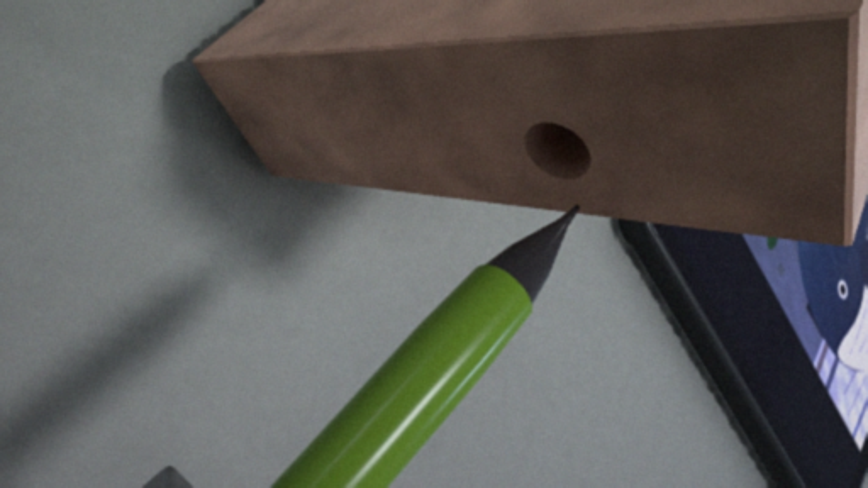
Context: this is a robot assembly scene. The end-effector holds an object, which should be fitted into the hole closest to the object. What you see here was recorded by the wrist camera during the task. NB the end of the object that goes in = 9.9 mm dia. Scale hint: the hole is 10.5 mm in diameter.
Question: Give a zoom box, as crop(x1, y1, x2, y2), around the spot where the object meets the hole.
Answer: crop(420, 70, 740, 390)
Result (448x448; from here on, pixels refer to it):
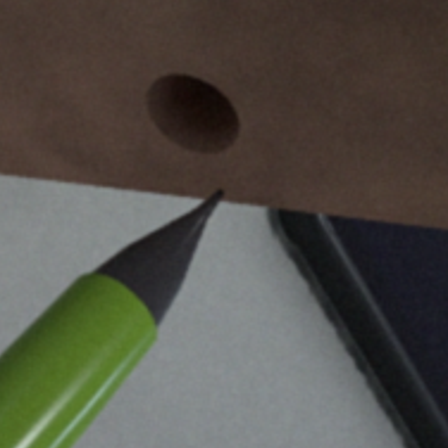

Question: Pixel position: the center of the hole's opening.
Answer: (191, 115)

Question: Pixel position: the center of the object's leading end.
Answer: (220, 192)

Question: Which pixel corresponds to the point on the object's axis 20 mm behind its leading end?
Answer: (108, 318)

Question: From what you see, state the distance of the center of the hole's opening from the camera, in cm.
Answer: 9.7 cm

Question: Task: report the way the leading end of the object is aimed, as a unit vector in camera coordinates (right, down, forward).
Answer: [0.63, -0.62, 0.48]

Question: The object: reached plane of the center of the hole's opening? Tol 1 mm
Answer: no

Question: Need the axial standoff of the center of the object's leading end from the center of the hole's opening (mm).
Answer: 4.4 mm

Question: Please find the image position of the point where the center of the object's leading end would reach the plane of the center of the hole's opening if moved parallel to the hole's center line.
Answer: (238, 164)

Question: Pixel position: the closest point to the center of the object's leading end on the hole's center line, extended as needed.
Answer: (172, 142)

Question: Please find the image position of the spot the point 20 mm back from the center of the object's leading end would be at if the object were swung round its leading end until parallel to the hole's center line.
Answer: (130, 337)

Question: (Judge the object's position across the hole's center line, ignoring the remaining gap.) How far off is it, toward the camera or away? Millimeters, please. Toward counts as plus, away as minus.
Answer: -2.8 mm

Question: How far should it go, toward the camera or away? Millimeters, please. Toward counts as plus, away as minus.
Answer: +2.8 mm

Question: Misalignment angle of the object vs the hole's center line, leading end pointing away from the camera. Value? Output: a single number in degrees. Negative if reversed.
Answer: +1

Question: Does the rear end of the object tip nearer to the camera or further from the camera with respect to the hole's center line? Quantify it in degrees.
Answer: nearer, 1 deg

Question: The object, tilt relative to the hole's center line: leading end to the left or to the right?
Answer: right

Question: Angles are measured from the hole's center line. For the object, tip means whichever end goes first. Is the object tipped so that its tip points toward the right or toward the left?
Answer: Its tip points toward the right.
